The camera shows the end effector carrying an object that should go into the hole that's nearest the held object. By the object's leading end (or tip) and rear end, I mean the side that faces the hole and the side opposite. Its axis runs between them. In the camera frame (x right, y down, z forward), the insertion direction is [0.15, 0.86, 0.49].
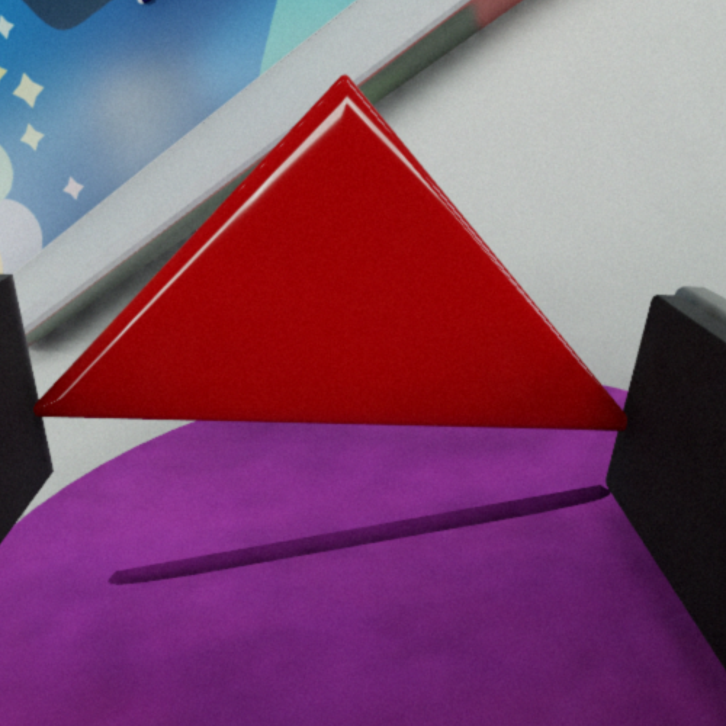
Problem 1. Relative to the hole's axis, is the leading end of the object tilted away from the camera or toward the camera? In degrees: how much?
Toward, 9 degrees

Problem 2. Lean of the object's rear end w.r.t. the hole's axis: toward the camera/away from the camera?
Away

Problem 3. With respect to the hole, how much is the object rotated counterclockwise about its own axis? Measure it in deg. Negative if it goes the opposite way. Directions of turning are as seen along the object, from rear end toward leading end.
-3

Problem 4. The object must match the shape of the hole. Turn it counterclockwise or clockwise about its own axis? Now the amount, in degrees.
Counterclockwise, 3 degrees

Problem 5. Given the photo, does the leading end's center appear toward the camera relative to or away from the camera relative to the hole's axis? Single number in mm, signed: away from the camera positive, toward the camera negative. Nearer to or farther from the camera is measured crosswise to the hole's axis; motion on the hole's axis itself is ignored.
-8

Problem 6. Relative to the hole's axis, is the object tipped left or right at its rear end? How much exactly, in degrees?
Right, 11 degrees

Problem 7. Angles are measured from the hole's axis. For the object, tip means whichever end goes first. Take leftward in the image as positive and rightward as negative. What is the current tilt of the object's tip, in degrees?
11°

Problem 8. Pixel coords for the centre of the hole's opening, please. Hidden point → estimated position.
(359, 536)

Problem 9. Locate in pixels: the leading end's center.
(336, 423)

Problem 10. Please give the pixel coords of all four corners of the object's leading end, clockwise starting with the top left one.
(32, 418), (41, 413), (622, 428), (630, 433)

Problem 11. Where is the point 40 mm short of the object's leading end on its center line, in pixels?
(344, 94)

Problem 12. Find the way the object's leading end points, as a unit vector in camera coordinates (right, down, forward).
[-0.03, 0.94, 0.35]

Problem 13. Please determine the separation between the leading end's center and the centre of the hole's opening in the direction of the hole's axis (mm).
25 mm

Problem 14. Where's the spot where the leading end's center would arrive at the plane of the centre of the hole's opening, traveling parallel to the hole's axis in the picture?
(361, 566)
